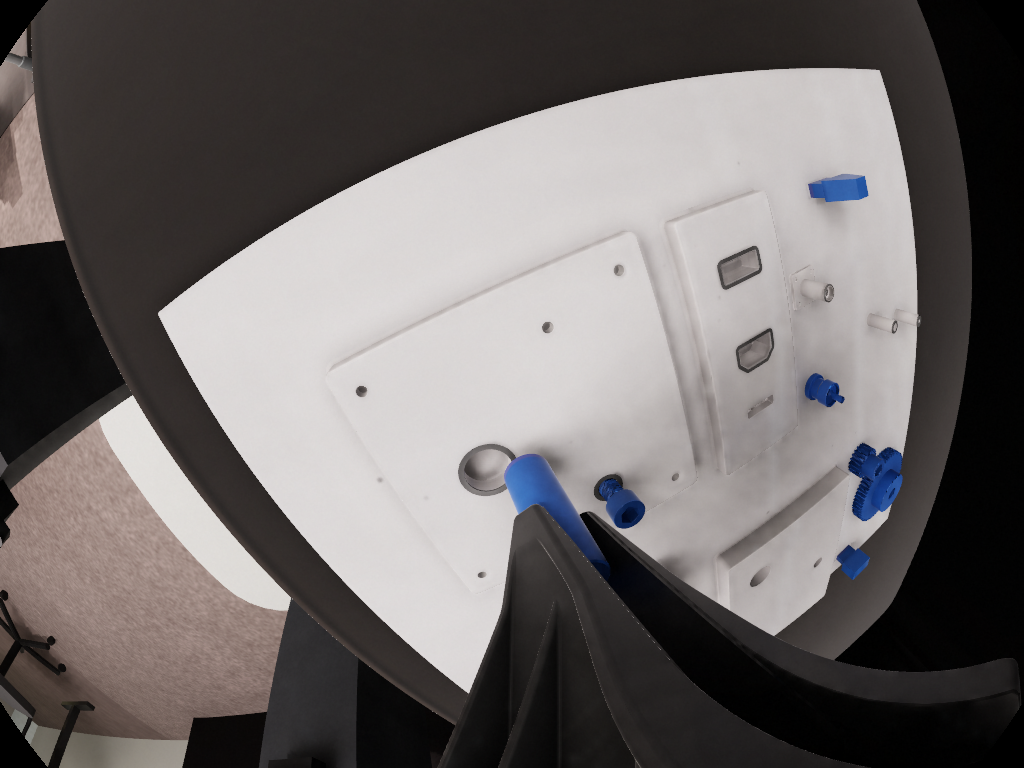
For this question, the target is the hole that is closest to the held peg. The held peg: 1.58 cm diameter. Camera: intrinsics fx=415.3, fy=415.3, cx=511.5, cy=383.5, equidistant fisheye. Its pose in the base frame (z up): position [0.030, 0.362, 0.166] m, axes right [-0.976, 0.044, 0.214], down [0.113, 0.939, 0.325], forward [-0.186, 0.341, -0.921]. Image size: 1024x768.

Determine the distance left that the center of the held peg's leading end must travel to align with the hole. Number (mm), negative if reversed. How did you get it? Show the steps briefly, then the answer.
Leading end at [526, 472], hole at [488, 471]
Gap along the axis ≈ 7.1 mm
Pushed straight in, it lands at [521, 462]
Its miss has a component of 33.9 px right
Scale that way ≈ 2.87 px/mm
Offset = 33.9 / 2.87 = 11.8 mm
Answer: 11.8
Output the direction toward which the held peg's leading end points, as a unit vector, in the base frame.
[0.04, -0.08, -1.00]
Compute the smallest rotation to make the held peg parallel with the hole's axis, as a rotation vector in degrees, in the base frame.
[4, 2, 0]
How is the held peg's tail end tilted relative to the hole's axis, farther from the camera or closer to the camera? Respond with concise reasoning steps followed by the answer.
If it were straight, the held peg would be seen about 35° from end-on
It's seen about 39° from end-on
Its tail end leans 39 - 35 = 4° farther from the camera, so its leading end points closer to the camera
Answer: Farther
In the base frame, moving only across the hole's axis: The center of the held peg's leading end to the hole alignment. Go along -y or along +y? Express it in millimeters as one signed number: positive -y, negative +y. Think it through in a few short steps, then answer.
Move right ≈ -11.8 mm, along [-0.96, -0.27, 0.00]
Move farther from the camera ≈ -1.7 mm, along [-0.27, 0.96, 0.00]
y: -11.8 × -0.27 + -1.7 × 0.96 = 1.6 mm
Answer: -1.6
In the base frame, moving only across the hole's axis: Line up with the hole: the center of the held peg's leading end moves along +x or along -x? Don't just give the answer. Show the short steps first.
Move right ≈ -11.8 mm, along [-0.96, -0.27, 0.00]
Move farther from the camera ≈ -1.7 mm, along [-0.27, 0.96, 0.00]
x: -11.8 × -0.96 + -1.7 × -0.27 = 11.8 mm
Answer: +x
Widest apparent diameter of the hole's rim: 49 px
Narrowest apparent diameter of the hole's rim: 41 px
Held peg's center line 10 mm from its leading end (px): [535, 490]
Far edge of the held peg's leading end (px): [532, 489]
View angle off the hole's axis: 32 degrees
